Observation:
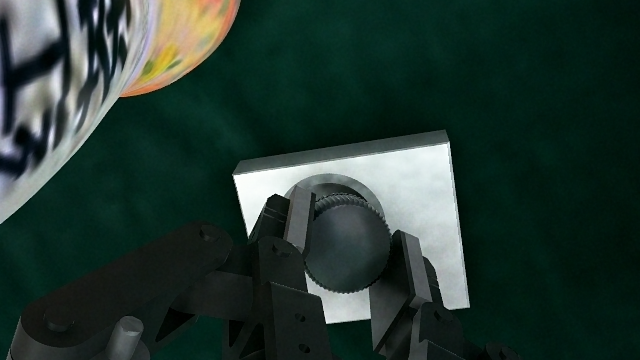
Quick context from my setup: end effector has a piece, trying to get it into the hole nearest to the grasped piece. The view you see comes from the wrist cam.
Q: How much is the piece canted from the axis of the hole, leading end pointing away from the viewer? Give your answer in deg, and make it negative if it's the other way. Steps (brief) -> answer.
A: Leading end at [338, 237]
10 mm back along its center line: [343, 243]
If it were straight, that would be at [336, 251]
The difference has a component of 8.2 px toward the viewer
At about 2.86 px/mm, that's 8.2 / 2.86 = 2.9 mm
Its back end leans asin(2.9 / 10) = 17° that way, so its leading end points away from the viewer
=> 17
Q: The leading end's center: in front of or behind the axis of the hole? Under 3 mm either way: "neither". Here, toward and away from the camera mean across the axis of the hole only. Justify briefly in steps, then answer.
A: Leading end at [338, 237], hole at [330, 225]
Gap along the axis ≈ 9.7 mm
Pushed straight in, it lands at [340, 225]
Its miss has a component of 1.1 px toward the viewer
Scale that way ≈ 2.66 px/mm
Offset = 1.1 / 2.66 = 0.4 mm
=> neither
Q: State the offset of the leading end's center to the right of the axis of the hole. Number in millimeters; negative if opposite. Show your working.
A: Leading end at [338, 237], hole at [330, 225]
Gap along the axis ≈ 9.7 mm
Pushed straight in, it lands at [340, 225]
Its miss has a component of 9.8 px to the right
Scale that way ≈ 2.94 px/mm
Offset = 9.8 / 2.94 = 3.3 mm
=> 3.3
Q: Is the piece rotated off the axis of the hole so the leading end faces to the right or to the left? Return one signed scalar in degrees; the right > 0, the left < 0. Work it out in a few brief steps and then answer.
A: Leading end at [338, 237]
10 mm back along its center line: [343, 243]
If it were straight, that would be at [336, 251]
The difference has a component of 5.4 px to the right
At about 3.2 px/mm, that's 5.4 / 3.2 = 1.7 mm
Its back end leans asin(1.7 / 10) = 10° that way, so its leading end points to the left
=> -10
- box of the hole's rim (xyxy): [285, 183, 375, 264]
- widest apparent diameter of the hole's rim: 90 px
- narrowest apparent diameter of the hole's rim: 81 px
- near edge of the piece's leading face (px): [342, 192]
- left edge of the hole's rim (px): [285, 218]
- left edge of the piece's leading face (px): [293, 232]
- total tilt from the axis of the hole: 19°
